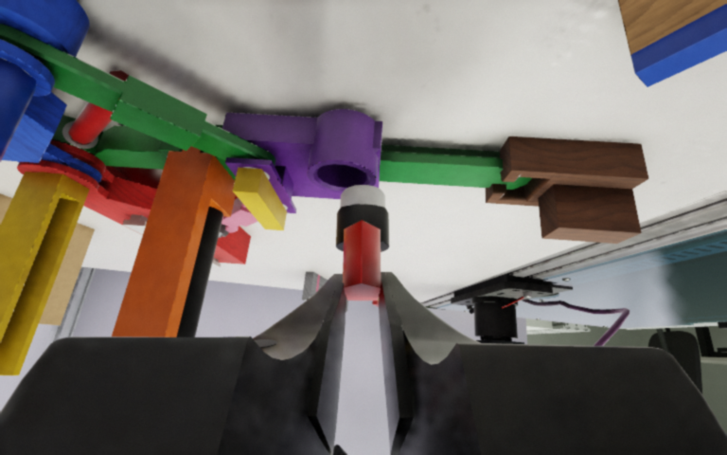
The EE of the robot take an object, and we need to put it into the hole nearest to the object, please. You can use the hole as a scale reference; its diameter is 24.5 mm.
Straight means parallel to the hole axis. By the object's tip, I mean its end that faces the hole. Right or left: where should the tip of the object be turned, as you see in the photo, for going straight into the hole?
right
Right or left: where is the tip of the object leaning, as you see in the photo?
left
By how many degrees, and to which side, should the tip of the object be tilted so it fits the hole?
4.2° to the right
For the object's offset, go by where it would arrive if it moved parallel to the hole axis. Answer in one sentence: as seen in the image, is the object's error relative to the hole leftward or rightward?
Its error is rightward.
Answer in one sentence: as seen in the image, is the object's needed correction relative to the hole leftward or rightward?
Its needed correction is leftward.
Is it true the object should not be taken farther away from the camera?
No
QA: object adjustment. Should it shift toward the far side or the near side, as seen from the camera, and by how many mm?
Far side, 5 mm
